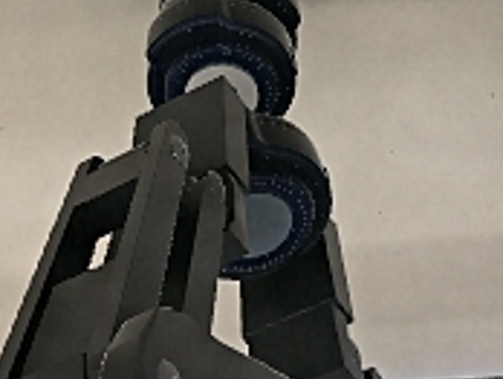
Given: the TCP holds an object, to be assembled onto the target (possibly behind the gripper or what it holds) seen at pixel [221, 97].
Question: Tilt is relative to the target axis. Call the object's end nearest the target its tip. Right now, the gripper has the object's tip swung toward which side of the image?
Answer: Left
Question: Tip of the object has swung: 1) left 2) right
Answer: 1
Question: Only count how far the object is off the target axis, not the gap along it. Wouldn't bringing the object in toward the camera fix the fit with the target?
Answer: Yes
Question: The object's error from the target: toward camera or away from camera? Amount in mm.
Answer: Away from camera, 6.3 mm.
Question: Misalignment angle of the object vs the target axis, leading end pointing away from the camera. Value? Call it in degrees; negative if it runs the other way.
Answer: 1
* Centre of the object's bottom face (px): [237, 175]
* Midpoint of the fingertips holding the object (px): [241, 184]
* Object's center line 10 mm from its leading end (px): [247, 213]
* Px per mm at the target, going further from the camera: 4.3
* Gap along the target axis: 14.8 mm
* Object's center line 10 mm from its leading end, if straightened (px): [239, 215]
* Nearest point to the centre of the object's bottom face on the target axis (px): [222, 147]
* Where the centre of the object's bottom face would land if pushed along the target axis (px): [235, 123]
